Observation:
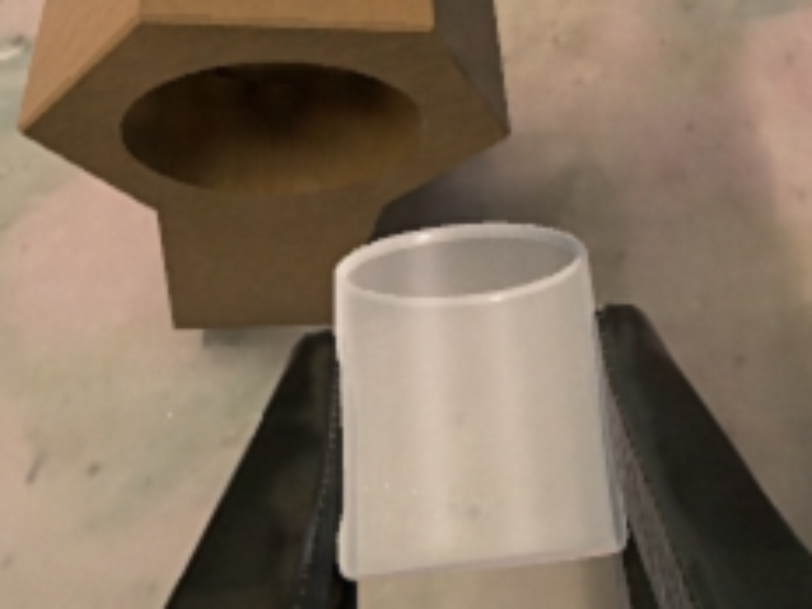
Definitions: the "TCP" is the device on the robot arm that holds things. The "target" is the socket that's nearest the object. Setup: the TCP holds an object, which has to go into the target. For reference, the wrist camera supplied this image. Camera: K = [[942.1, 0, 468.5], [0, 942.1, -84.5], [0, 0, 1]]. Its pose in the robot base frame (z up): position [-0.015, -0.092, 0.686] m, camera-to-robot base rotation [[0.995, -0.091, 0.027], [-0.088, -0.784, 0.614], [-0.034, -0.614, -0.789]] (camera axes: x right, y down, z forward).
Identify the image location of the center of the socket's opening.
(277, 136)
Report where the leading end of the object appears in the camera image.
(461, 264)
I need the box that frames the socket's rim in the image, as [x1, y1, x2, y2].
[120, 61, 424, 194]
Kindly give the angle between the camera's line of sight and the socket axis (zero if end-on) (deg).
64.6 deg
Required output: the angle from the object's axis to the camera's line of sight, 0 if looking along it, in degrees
74.3 deg
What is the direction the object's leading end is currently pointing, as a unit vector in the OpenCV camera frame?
[-0.08, -0.81, 0.59]
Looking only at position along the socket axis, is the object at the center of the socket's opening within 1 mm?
No
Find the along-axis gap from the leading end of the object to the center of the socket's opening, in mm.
13.2 mm
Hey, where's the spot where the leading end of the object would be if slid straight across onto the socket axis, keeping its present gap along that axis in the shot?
(272, 263)
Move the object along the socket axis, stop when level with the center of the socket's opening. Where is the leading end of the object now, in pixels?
(451, 143)
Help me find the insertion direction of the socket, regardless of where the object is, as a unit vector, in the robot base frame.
[0.00, 1.00, 0.00]
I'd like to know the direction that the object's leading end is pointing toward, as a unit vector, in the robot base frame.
[0.00, 1.00, 0.04]
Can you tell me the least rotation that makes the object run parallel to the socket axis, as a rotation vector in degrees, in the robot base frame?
[-2, 0, 0]
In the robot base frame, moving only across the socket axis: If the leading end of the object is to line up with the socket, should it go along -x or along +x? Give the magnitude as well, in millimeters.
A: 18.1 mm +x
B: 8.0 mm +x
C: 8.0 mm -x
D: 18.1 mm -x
D
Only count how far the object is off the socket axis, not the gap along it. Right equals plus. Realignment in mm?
-18.6 mm
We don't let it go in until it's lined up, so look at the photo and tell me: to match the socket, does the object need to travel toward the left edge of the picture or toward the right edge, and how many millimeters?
Toward the left edge, 18.6 mm
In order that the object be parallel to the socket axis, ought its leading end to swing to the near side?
No
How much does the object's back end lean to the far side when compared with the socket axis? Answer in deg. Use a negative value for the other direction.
2.1
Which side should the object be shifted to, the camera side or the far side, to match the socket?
The camera side, 4.1 mm.
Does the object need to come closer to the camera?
Yes.
